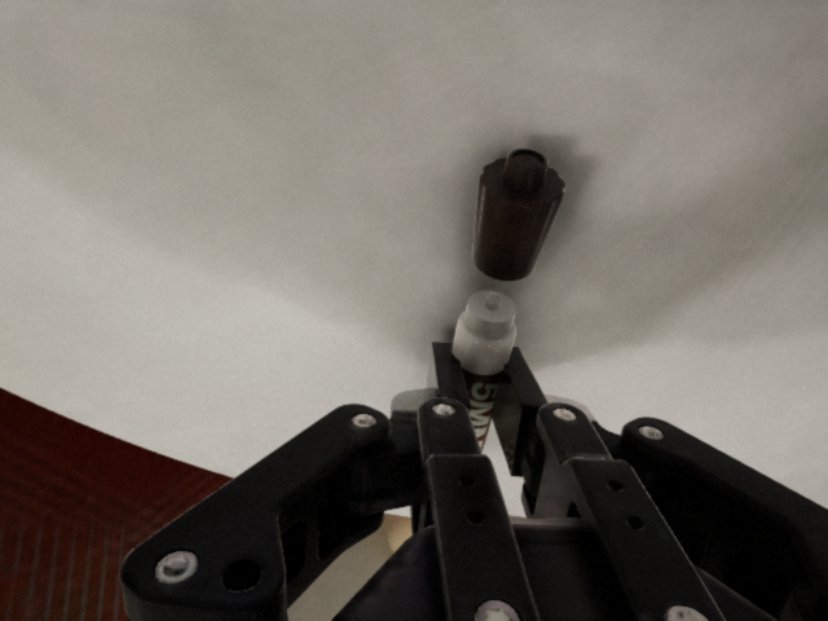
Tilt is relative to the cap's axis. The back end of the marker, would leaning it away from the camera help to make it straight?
Yes
